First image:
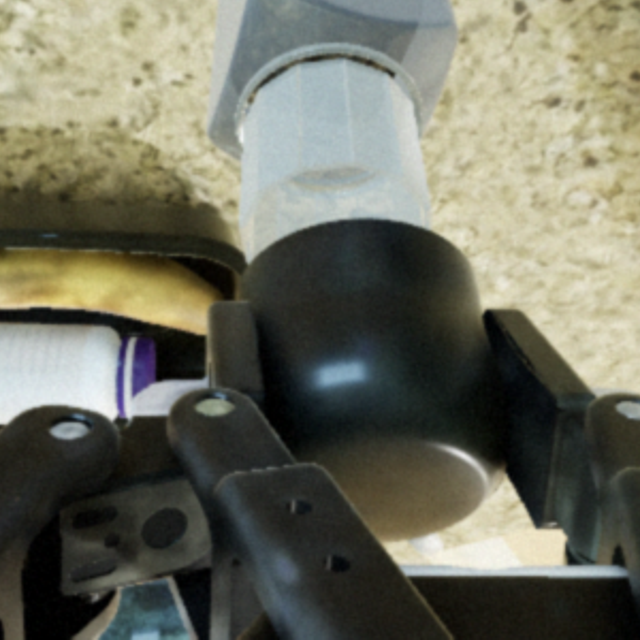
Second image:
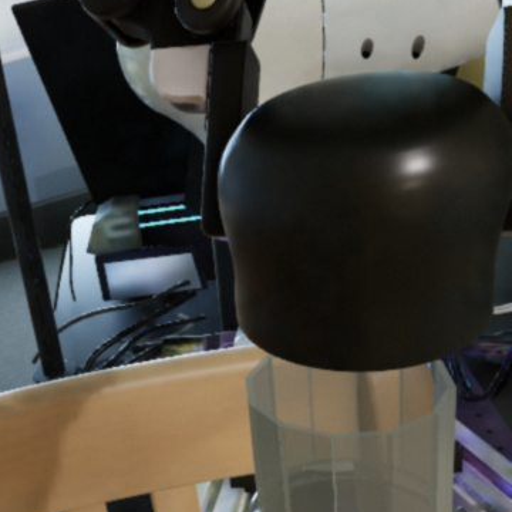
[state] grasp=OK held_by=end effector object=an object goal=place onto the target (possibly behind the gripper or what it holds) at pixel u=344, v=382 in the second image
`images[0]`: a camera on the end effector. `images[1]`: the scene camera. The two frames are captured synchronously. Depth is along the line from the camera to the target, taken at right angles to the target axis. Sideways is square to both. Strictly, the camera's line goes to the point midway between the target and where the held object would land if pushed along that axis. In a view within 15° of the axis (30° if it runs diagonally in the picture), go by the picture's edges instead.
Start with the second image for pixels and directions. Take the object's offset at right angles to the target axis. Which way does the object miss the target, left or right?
right
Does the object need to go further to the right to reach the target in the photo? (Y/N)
N
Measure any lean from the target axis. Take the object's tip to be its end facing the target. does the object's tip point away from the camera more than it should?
yes
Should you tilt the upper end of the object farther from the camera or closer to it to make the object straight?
farther
